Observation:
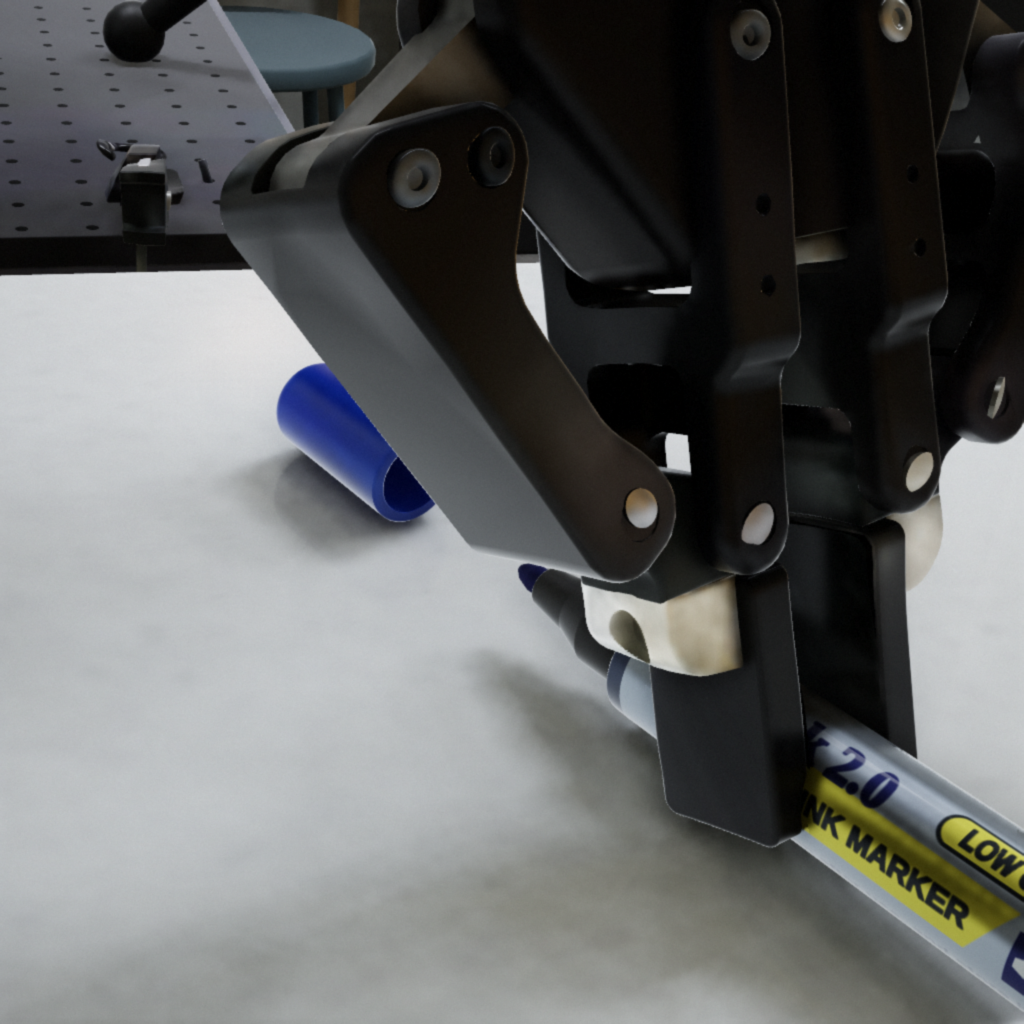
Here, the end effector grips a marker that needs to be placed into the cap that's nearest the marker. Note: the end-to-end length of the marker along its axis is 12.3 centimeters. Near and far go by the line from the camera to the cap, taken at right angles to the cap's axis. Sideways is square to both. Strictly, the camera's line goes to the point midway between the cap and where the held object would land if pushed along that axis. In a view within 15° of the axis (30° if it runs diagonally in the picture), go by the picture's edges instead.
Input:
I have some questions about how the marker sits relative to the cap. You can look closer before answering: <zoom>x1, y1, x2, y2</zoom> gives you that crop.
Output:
<zoom>250, 360, 620, 730</zoom>
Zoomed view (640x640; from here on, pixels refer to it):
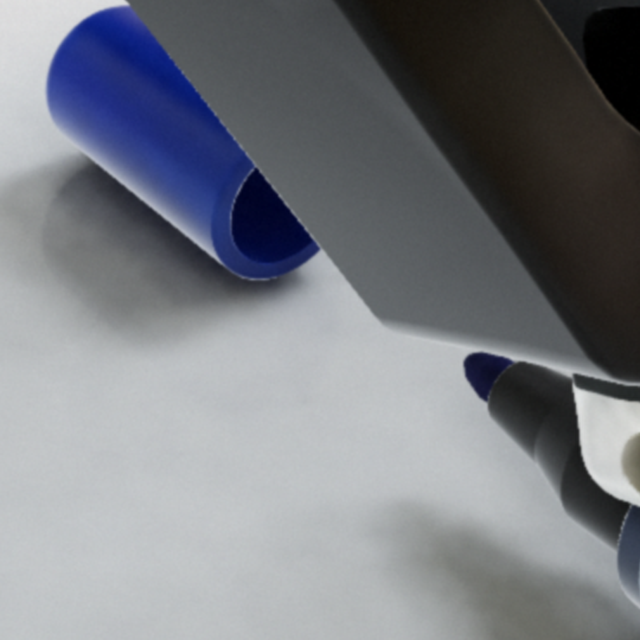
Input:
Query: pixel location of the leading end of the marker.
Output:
(468, 359)
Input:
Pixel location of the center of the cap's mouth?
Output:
(285, 203)
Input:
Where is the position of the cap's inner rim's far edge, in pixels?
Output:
(321, 230)
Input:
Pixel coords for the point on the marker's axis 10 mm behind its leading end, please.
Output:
(536, 407)
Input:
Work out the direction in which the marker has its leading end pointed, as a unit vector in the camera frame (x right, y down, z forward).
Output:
[-0.62, -0.41, 0.66]
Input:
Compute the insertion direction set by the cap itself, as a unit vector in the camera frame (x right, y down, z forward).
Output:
[-0.62, -0.44, 0.64]
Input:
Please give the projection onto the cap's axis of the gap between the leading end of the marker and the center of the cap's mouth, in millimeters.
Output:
34
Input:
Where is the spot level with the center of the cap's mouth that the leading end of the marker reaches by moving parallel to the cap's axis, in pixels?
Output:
(258, 203)
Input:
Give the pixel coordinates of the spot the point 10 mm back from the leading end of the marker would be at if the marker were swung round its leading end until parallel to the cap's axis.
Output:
(536, 410)
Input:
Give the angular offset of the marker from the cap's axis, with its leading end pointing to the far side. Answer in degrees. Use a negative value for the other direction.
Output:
2
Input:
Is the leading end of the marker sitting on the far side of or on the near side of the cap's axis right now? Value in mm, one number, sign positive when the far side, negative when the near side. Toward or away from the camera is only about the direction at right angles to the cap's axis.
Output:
-3
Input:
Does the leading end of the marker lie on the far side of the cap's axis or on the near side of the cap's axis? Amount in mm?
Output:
3 mm to the near side
